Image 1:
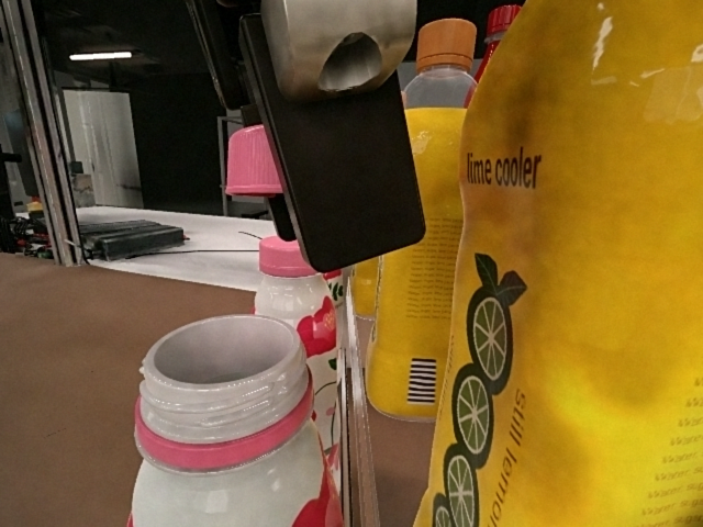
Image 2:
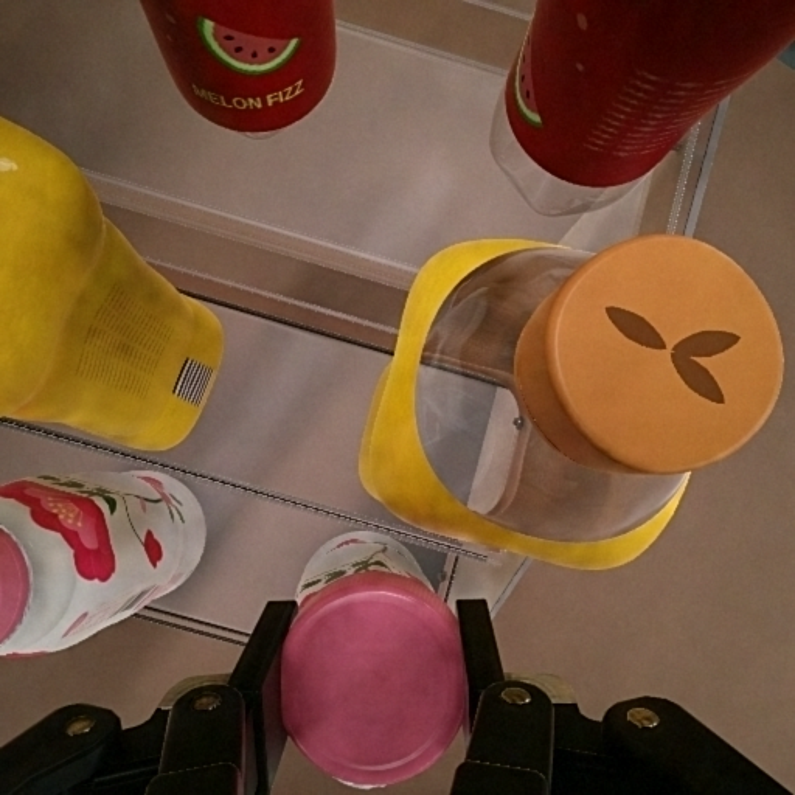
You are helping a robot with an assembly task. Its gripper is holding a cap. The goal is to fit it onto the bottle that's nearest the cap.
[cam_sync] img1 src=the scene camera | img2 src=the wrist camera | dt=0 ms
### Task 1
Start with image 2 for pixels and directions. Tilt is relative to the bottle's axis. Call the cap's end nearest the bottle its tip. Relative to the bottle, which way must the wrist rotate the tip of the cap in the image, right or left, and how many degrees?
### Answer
Left, 6 degrees
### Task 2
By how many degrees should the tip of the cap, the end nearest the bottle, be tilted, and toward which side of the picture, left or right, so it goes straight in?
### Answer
6° to the left
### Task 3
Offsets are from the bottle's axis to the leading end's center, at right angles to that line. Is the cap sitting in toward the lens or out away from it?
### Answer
in
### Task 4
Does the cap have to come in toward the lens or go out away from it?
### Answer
out
